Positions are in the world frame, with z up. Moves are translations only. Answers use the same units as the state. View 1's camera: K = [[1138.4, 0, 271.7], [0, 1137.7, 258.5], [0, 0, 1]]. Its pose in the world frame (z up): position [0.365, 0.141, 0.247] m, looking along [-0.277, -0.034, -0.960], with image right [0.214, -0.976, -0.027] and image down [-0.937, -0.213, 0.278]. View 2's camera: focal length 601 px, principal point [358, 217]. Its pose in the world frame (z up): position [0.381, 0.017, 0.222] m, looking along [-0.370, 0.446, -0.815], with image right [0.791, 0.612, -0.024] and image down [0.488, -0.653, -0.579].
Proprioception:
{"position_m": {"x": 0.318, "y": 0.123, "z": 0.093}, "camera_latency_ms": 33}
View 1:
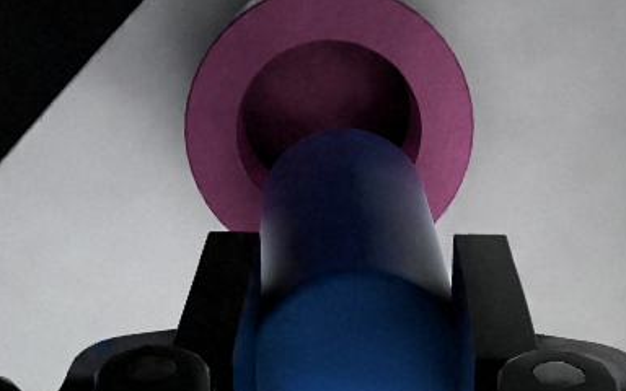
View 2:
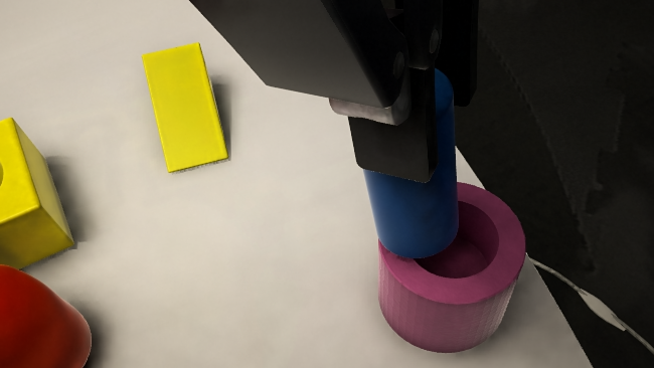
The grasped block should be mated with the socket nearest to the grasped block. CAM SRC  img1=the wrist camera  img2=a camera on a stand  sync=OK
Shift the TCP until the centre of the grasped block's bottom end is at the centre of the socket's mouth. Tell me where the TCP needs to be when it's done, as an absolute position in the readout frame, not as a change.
{"x": 0.330, "y": 0.128, "z": 0.090}

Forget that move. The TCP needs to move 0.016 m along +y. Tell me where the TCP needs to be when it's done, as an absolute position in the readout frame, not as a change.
{"x": 0.318, "y": 0.139, "z": 0.093}
